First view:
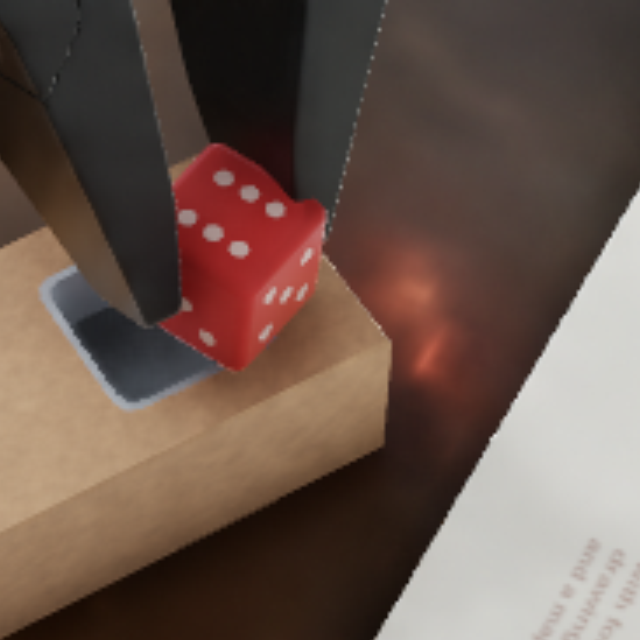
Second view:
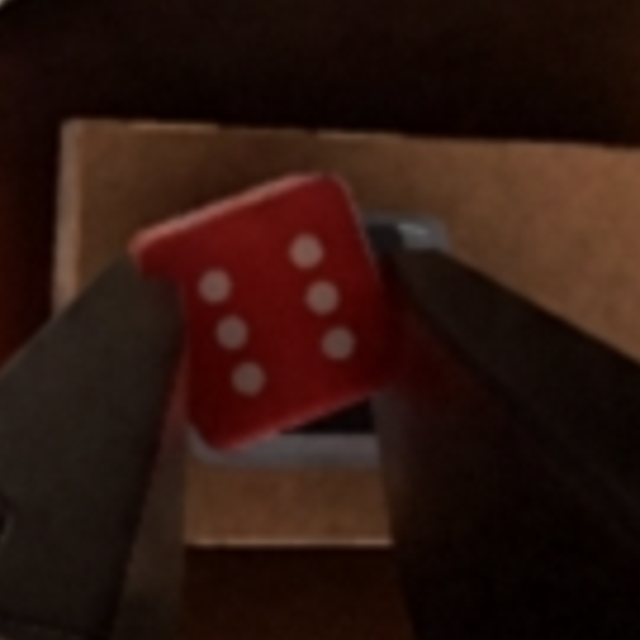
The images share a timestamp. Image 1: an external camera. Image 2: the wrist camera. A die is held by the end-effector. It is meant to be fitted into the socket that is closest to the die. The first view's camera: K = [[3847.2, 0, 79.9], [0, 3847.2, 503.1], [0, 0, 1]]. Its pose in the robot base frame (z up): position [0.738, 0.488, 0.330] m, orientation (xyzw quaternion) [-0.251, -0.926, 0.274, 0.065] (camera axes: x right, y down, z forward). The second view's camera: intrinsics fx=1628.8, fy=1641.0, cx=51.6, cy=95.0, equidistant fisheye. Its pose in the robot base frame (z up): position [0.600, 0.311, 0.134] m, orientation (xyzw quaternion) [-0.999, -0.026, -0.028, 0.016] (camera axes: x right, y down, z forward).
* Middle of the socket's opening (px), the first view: [156, 312]
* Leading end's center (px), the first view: [221, 300]
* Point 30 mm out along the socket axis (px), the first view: [156, 122]
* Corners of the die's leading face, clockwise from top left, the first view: [205, 220], [321, 291], [238, 383], [121, 309]
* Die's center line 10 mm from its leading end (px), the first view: [228, 238]
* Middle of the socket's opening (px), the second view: [321, 340]
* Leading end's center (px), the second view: [248, 299]
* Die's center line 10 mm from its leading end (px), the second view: [268, 310]
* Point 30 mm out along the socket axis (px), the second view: [443, 404]
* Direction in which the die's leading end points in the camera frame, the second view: [-0.01, 0.05, 1.00]
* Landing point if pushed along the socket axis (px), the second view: [244, 297]
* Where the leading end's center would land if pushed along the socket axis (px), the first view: [221, 307]
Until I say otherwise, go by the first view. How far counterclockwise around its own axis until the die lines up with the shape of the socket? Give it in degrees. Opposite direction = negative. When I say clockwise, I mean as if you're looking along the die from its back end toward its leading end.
-23.1
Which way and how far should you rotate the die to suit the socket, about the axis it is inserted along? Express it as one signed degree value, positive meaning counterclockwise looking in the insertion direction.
-23.1°
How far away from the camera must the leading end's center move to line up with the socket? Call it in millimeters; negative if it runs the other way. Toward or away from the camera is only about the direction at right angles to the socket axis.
-0.6
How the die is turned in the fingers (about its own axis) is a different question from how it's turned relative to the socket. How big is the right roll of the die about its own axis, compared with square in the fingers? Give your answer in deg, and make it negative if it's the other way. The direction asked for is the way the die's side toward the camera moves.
19.5
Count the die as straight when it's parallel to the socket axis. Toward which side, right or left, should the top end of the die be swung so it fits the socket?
left
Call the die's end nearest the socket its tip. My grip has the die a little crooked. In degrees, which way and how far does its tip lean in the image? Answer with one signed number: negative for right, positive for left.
3.0°
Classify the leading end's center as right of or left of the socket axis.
Right
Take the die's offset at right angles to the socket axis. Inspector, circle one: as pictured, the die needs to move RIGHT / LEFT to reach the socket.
Left
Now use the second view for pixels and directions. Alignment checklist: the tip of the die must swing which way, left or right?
left
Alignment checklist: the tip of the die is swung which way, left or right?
right
